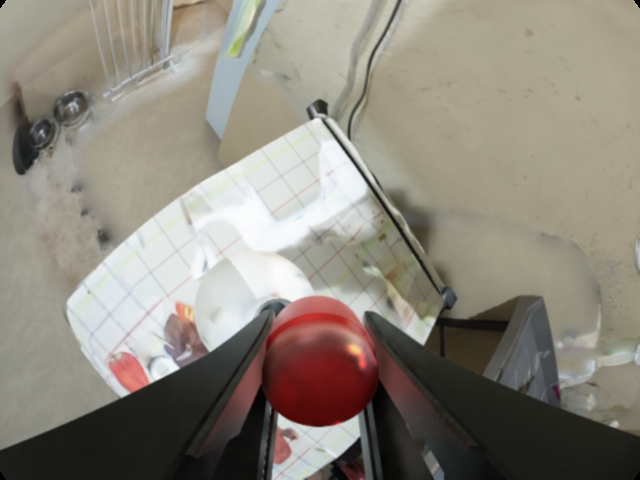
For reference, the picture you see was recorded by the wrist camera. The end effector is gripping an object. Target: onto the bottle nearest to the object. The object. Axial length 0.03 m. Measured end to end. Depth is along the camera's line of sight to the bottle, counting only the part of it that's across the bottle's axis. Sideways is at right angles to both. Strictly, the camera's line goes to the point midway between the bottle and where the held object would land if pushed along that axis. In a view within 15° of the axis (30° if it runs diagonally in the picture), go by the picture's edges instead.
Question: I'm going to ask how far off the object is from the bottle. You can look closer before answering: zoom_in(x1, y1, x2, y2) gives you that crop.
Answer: zoom_in(180, 190, 430, 440)
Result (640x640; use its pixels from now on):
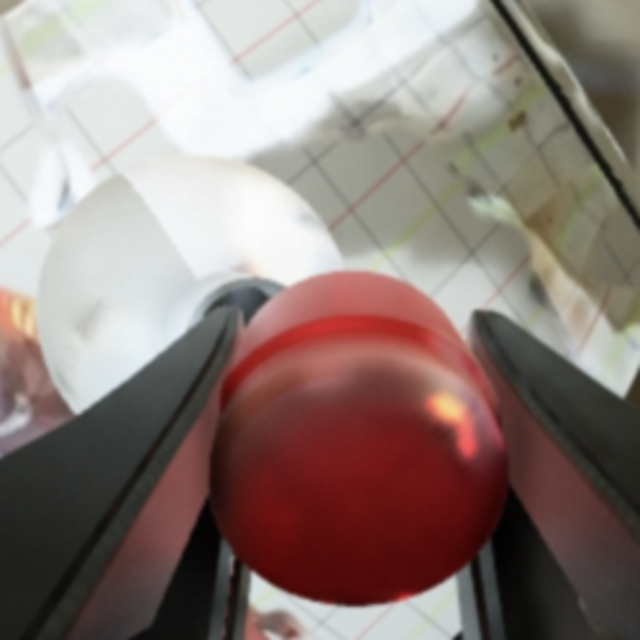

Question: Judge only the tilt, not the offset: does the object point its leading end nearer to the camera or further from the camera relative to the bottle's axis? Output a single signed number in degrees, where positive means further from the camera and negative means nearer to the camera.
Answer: 16

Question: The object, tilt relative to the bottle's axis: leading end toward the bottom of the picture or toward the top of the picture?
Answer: Up

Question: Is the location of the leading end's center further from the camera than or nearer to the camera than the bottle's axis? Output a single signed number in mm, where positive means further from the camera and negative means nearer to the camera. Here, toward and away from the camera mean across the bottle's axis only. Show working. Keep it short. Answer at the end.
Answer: Leading end at [350, 379], bottle at [253, 345]
Gap along the axis ≈ 31.2 mm
Pushed straight on, it lands at [271, 342]
Its miss has a component of 14.8 px further from the camera
Scale that way ≈ 5.87 px/mm
Offset = 14.8 / 5.87 = 2.5 mm
Answer: 2.5

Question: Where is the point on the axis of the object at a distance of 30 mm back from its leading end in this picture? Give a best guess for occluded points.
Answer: [361, 503]

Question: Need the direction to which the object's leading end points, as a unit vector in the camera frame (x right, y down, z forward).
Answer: [-0.04, 0.01, 1.00]
